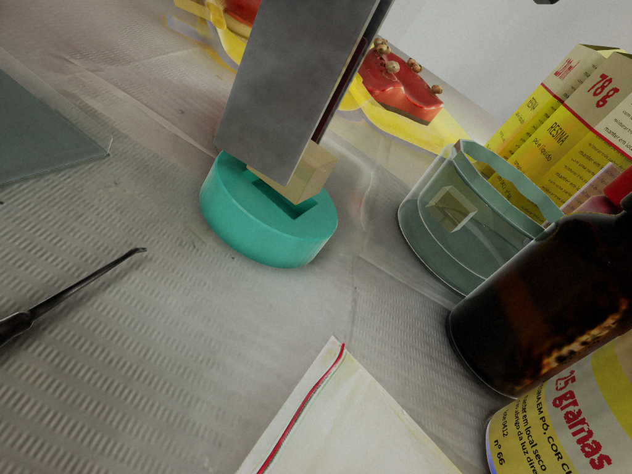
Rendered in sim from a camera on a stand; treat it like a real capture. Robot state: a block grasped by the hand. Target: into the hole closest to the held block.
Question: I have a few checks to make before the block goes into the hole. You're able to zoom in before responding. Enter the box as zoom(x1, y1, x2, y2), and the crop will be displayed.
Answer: zoom(190, 130, 320, 260)
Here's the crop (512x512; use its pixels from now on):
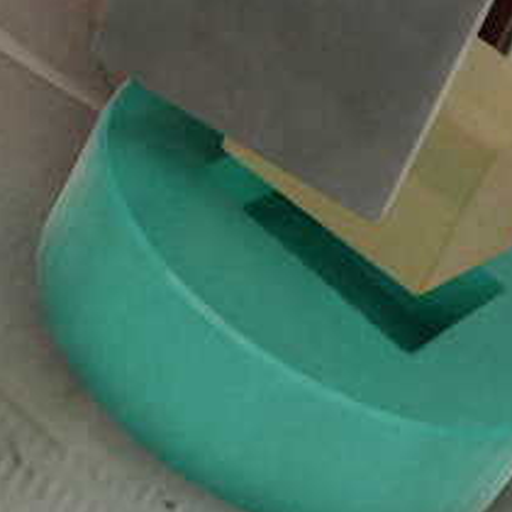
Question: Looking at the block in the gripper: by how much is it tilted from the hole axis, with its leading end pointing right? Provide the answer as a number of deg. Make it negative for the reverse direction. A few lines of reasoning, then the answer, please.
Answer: Leading end at (369, 200)
10 mm back along its center line: (419, 99)
If it were straight, that would be at (429, 106)
The difference has a component of 12.5 px left
At about 12.76 px/mm, that's 12.5 / 12.76 = 1.0 mm
Its upper end leans asin(1.0 / 10) = 6° that way, so its leading end points right
=> 6
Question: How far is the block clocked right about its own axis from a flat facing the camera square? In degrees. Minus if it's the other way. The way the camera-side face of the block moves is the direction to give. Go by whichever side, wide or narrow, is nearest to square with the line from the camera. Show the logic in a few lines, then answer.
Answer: Across its leading end, its midline runs from (275, 129) to (466, 273)
Square to the camera, that would run from (256, 142) to (481, 257)
So it's rolled about 21° left
=> -21
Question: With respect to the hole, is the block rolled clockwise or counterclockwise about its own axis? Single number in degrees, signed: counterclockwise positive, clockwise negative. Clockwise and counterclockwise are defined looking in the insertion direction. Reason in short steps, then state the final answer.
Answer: Across its leading end, its midline runs from (275, 129) to (466, 273)
Matched to the hole, that would run from (272, 130) to (469, 271)
So it's rolled about 2° clockwise
=> -2
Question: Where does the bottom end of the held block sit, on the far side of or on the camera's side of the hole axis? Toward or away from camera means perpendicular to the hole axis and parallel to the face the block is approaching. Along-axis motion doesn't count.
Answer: Camera's side
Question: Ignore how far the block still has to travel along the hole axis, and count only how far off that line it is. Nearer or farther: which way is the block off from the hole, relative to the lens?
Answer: Nearer
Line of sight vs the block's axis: 63°
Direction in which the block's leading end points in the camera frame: [-0.44, 0.73, 0.52]
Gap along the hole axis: 3.6 mm
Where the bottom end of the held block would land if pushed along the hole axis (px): (349, 232)
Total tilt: 6°
